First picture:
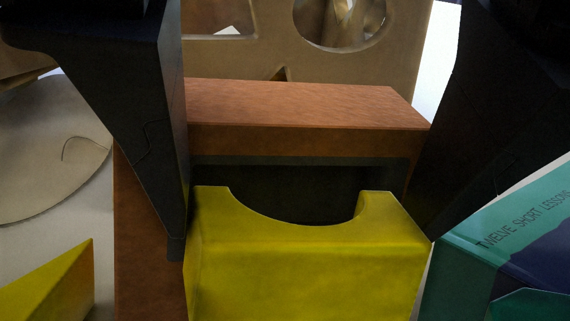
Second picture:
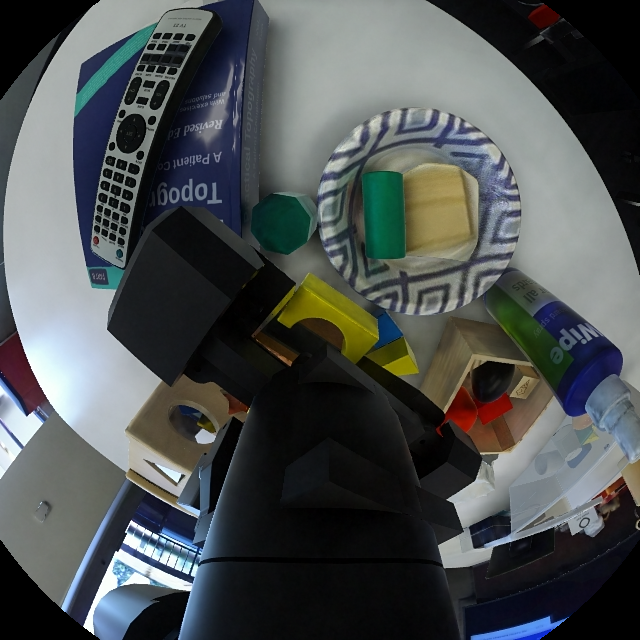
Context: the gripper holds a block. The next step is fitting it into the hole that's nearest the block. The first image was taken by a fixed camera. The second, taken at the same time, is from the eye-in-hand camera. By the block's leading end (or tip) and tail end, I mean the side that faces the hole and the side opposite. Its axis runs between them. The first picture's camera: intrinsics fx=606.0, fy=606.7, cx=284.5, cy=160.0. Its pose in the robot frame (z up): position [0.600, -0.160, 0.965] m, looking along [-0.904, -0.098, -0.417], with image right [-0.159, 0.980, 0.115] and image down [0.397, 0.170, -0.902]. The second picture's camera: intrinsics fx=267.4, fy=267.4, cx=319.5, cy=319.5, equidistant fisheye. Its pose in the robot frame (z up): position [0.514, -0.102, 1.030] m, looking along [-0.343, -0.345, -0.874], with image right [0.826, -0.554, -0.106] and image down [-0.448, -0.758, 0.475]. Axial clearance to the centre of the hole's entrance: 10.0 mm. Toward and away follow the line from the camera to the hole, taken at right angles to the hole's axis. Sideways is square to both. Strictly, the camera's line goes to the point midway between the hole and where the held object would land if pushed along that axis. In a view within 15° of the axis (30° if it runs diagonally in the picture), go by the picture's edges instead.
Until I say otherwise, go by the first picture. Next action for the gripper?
Roll the block 3° counterclockwise, as seen from its tail end. Shift the block 2.7 mm right. Then guide it straight in.
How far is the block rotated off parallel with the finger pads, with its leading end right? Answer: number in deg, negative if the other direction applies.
-8
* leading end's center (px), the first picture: x=287, y=229
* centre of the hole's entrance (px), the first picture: x=289, y=209
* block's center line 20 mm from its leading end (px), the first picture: x=304, y=268
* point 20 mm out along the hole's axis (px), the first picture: x=303, y=244
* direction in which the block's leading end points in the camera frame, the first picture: [-0.23, -0.43, 0.88]
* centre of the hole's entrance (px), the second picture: x=307, y=343
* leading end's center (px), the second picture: x=318, y=334
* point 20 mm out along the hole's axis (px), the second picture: x=323, y=324
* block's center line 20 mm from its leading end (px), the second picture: x=334, y=314
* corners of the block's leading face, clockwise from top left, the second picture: x=287, y=302, x=353, y=346, x=351, y=369, x=276, y=320
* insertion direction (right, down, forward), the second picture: [-0.57, 0.69, 0.44]
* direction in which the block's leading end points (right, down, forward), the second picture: [-0.55, 0.70, 0.45]
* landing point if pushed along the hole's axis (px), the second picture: x=310, y=344
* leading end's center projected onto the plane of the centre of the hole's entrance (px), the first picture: x=281, y=212
